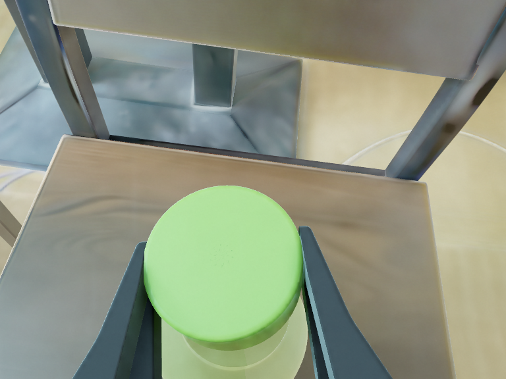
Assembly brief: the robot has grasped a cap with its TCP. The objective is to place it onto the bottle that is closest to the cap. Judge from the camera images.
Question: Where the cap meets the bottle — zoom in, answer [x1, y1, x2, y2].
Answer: [60, 99, 340, 379]
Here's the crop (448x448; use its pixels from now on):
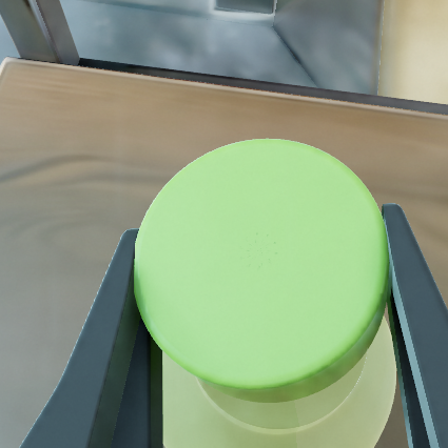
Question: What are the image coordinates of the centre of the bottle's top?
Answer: (279, 331)
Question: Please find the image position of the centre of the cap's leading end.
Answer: (273, 283)
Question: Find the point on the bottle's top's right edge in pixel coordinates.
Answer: (369, 333)
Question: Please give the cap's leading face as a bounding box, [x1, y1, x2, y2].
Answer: [162, 180, 387, 402]
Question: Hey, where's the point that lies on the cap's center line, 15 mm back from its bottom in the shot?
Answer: (263, 262)
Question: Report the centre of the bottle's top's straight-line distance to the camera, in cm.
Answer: 16.1 cm
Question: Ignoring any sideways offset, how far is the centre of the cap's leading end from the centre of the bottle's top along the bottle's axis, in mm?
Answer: Hard to tell when looking along the axis: about 7 to 24 mm. A look from the side would help.
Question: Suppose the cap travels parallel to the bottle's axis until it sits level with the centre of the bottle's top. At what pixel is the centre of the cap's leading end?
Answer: (270, 302)
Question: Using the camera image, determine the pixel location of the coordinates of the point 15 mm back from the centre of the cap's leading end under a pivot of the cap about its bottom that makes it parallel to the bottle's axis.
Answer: (276, 260)
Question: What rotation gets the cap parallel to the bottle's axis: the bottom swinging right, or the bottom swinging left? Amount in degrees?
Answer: 10° left
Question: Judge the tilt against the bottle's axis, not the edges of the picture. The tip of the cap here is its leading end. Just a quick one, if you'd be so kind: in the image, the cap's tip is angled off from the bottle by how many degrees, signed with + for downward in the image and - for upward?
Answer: -2°
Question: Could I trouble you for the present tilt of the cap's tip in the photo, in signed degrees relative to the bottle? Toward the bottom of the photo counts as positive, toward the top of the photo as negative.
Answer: -2°
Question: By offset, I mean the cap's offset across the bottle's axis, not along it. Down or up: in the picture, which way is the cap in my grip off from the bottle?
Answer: up
